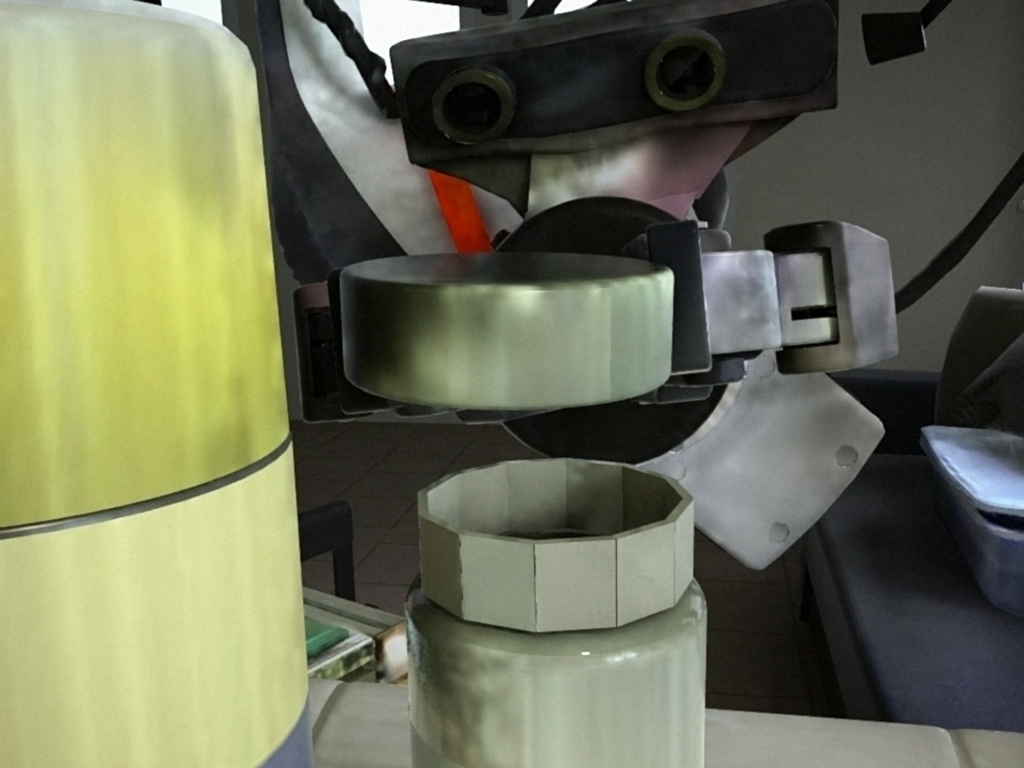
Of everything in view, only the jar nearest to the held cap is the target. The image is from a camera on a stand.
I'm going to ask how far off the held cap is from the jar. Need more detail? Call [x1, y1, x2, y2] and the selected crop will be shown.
[270, 150, 820, 700]
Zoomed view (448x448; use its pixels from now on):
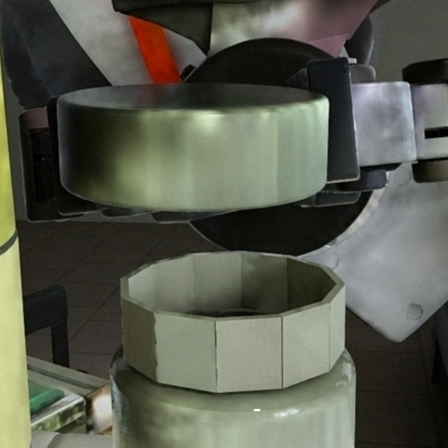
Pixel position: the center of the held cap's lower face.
[193, 180]
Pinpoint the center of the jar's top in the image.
[229, 281]
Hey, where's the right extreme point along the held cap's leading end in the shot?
[326, 180]
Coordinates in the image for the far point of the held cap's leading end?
[195, 156]
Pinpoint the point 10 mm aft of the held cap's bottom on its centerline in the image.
[192, 121]
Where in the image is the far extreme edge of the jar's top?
[226, 250]
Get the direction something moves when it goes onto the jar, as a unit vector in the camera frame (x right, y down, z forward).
[0.02, 0.98, 0.19]
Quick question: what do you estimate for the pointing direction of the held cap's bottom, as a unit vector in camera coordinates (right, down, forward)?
[0.00, 0.97, 0.22]
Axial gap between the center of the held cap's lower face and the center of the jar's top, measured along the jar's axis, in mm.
18 mm
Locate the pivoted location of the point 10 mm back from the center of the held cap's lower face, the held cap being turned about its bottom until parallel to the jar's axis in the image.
[191, 121]
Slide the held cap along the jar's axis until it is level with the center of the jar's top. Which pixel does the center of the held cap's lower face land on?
[195, 281]
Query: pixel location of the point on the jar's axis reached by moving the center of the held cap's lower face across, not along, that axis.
[227, 180]
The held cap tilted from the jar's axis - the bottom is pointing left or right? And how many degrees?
1° left
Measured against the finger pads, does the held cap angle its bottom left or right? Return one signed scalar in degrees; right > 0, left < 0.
-8
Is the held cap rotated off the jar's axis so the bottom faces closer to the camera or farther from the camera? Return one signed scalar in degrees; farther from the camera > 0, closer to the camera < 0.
2
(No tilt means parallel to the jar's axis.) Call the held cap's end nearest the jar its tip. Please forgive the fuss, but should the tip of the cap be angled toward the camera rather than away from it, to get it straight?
Yes
